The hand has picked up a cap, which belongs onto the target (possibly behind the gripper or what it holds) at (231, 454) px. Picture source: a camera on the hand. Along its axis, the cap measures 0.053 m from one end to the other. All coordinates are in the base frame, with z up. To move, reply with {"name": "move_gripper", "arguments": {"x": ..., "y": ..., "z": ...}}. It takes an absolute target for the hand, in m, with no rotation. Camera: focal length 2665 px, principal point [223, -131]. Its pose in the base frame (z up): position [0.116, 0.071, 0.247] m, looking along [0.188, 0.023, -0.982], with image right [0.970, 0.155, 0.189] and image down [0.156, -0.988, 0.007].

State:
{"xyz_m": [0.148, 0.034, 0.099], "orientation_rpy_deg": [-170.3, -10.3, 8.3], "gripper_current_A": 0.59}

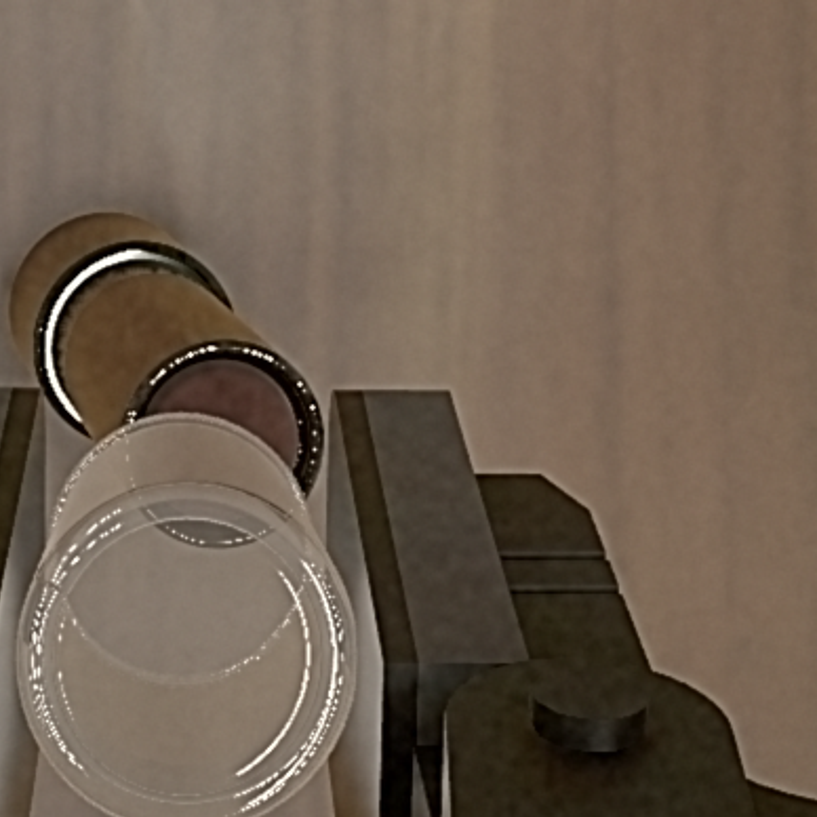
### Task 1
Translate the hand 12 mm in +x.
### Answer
{"name": "move_gripper", "arguments": {"x": 0.160, "y": 0.034, "z": 0.099}}
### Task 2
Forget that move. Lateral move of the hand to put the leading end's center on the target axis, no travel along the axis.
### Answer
{"name": "move_gripper", "arguments": {"x": 0.151, "y": 0.040, "z": 0.099}}
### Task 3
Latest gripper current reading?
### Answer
0.59 A
